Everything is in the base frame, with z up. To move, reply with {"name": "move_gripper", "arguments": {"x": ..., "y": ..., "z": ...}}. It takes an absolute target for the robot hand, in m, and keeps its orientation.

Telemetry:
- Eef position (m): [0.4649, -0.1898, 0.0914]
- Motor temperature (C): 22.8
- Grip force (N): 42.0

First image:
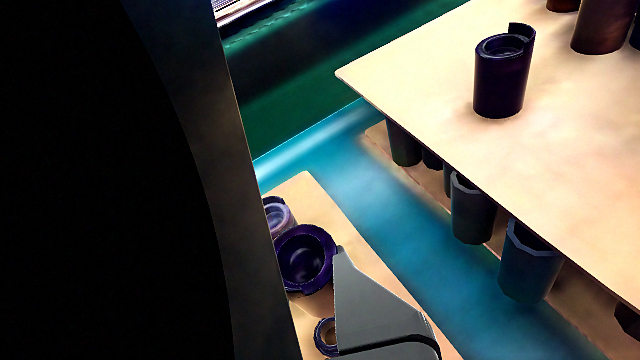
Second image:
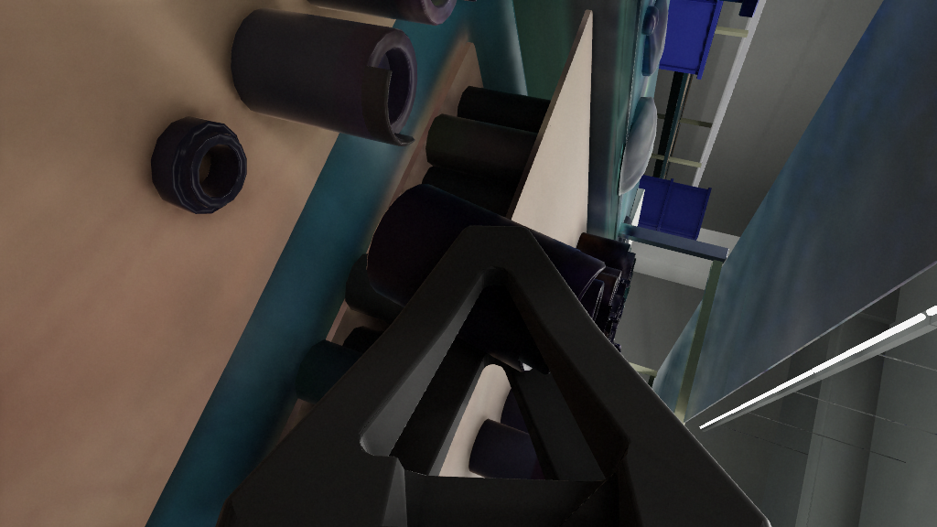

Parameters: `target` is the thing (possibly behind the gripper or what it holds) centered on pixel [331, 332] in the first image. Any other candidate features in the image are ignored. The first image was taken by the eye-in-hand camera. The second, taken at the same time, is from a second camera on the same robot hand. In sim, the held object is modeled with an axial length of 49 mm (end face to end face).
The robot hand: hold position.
{"name": "move_gripper", "arguments": {"x": 0.4649, "y": -0.1898, "z": 0.0914}}
